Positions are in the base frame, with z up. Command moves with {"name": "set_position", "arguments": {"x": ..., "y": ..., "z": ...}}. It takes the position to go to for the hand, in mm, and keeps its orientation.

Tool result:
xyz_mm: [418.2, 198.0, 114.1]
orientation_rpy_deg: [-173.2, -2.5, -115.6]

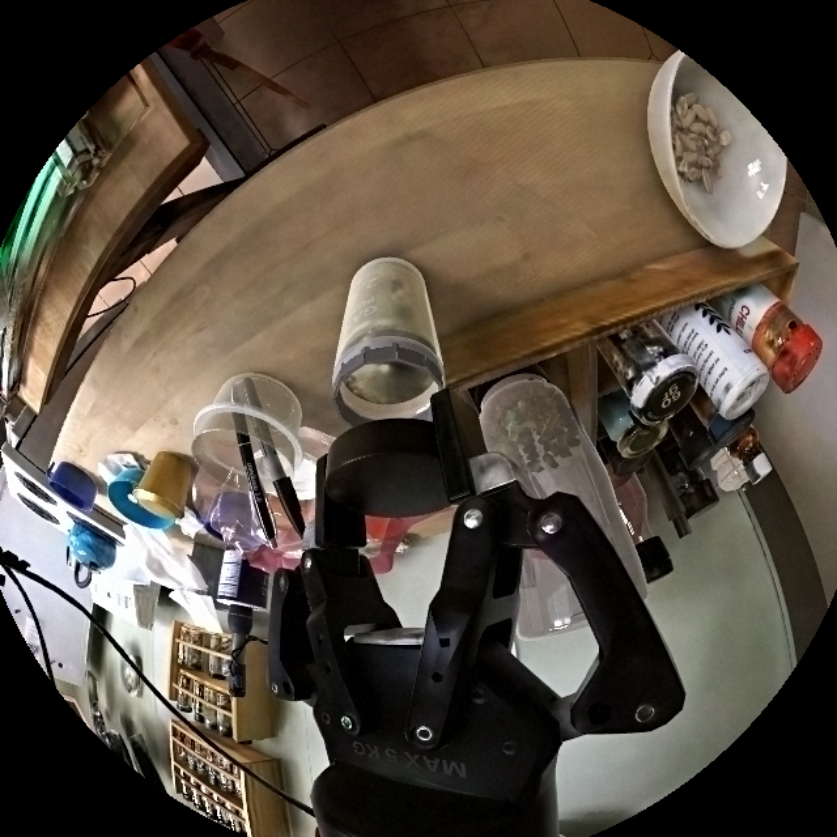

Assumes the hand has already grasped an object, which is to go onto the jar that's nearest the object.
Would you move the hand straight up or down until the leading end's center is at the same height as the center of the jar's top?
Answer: {"name": "set_position", "arguments": {"x": 418.2, "y": 198.0, "z": 91.1}}
